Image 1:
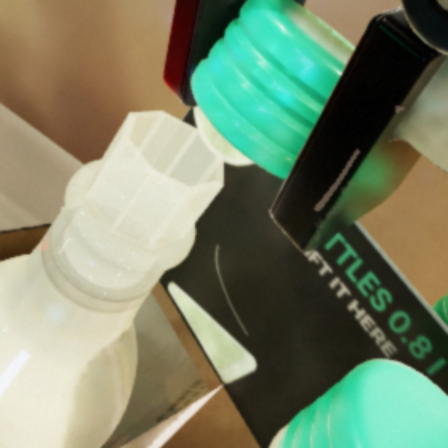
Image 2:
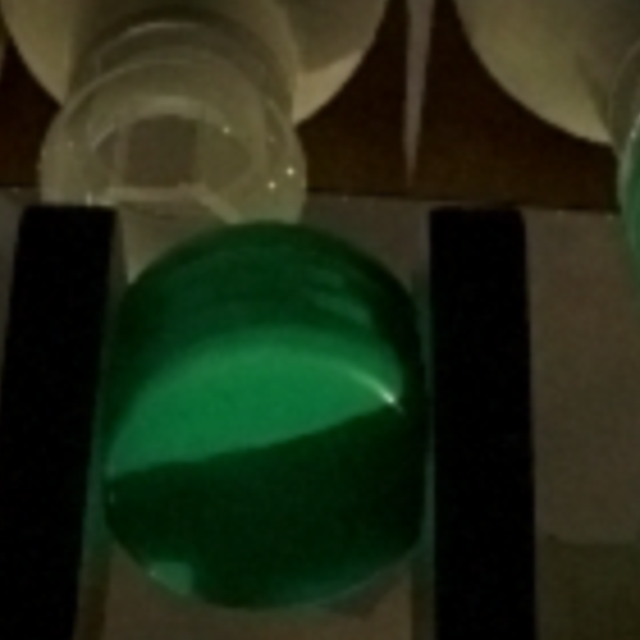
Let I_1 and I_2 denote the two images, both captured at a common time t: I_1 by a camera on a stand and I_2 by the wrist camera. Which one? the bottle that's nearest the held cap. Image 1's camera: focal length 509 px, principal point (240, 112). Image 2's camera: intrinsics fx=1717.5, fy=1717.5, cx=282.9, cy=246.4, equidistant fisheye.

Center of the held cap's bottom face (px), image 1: (257, 127)
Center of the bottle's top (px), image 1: (176, 148)
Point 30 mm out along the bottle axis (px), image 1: (274, 4)
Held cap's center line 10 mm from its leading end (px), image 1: (297, 78)
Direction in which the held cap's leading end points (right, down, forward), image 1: [-0.58, 0.74, 0.34]
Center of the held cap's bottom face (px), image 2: (266, 357)
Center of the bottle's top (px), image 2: (163, 278)
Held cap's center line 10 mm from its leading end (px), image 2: (266, 427)
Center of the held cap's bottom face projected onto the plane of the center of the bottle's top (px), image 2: (266, 262)
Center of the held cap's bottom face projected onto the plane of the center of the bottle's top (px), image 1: (212, 186)

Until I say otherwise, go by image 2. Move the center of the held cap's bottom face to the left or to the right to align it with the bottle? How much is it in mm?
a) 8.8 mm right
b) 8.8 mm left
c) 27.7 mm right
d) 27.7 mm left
b

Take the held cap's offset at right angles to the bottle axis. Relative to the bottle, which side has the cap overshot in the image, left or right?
Right

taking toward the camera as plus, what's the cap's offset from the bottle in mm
+2.2 mm

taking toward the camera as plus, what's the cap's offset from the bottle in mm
+2.2 mm

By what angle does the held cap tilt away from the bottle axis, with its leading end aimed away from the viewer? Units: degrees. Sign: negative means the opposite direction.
5

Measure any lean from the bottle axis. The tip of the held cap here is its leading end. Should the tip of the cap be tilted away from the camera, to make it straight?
No
